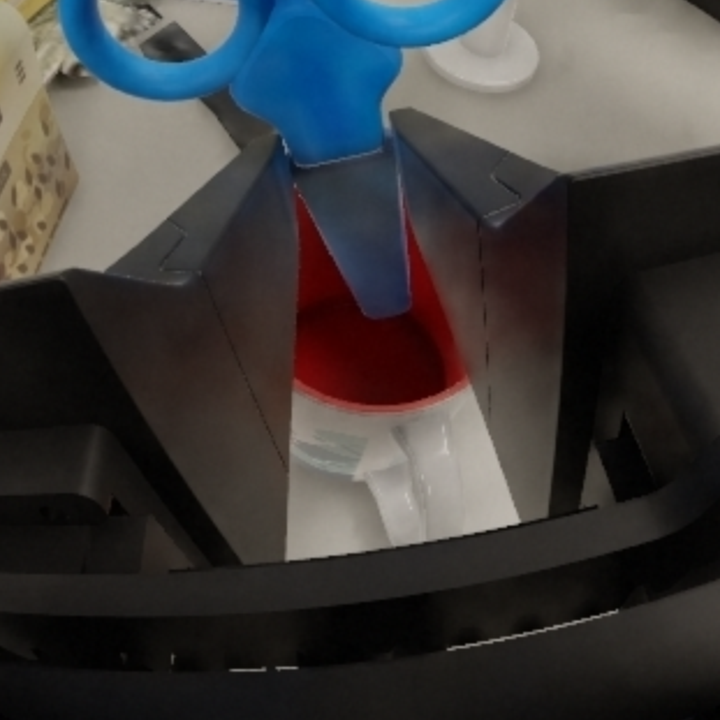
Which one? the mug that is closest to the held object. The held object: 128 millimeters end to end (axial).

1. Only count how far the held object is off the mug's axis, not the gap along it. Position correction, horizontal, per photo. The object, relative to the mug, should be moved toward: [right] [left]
Left
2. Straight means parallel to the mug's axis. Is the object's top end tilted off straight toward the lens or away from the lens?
Toward the lens, 6 degrees.
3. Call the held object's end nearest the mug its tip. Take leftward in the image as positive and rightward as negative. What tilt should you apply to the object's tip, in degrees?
13°
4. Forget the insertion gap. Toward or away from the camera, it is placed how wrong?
Too much toward the camera
